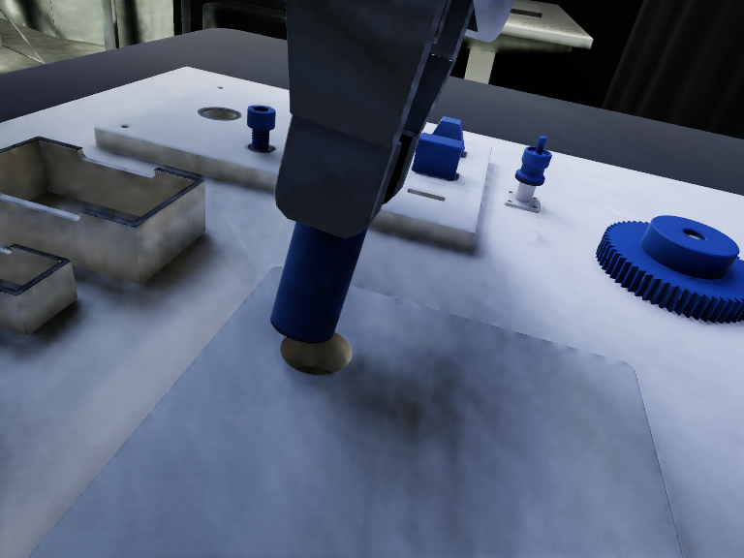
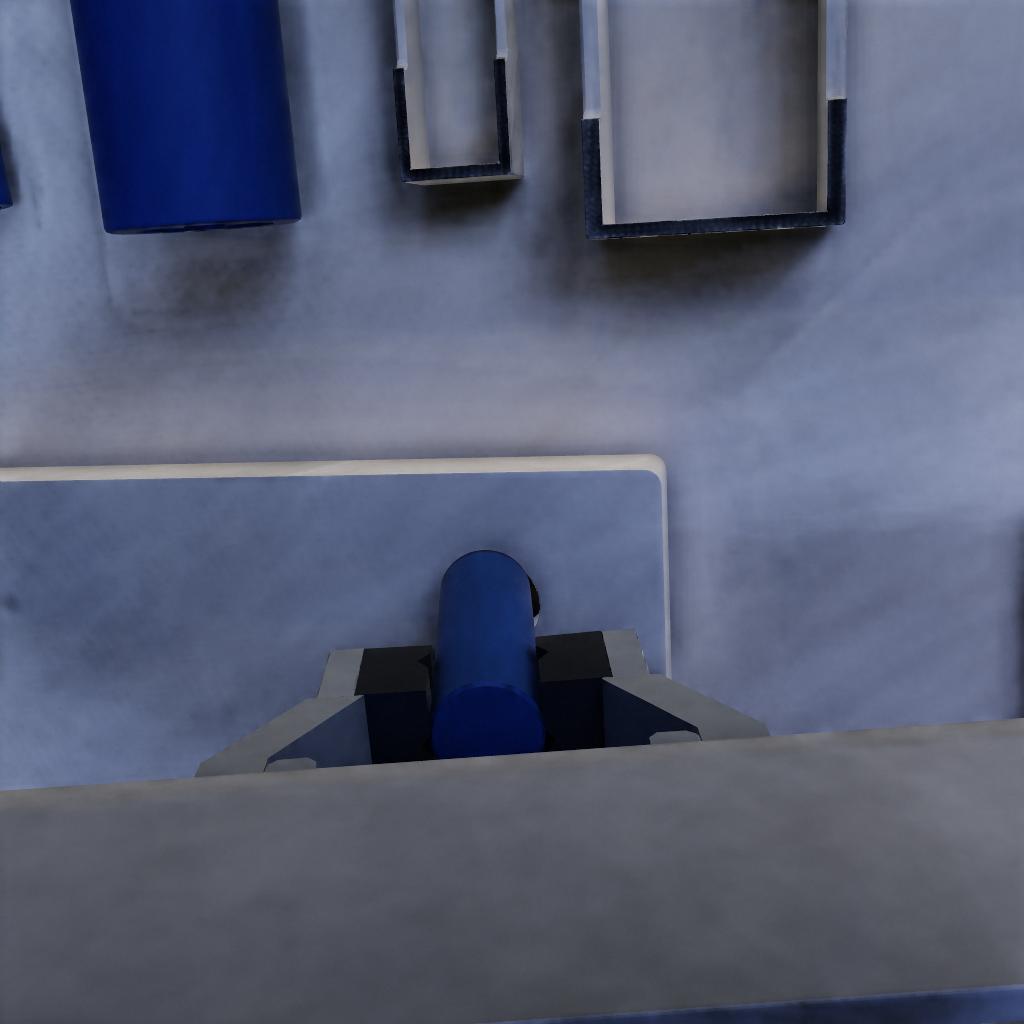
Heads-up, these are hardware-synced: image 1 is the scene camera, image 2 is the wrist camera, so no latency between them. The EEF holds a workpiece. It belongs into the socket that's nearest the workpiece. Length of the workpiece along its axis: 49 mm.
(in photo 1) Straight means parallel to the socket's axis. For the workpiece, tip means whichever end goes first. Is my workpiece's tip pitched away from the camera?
No.
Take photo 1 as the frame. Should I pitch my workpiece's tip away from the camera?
Yes.
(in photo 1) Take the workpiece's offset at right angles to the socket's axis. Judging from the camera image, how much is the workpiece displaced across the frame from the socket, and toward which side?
4.1 mm toward the left
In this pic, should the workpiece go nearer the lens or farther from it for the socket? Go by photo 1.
Nearer
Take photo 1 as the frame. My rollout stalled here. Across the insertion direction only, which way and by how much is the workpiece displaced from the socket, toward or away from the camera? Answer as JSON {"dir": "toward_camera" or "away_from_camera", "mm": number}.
{"dir": "away_from_camera", "mm": 1.4}
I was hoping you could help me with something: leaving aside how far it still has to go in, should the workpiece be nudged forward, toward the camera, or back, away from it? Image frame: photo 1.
forward
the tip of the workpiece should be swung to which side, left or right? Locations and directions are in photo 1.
right
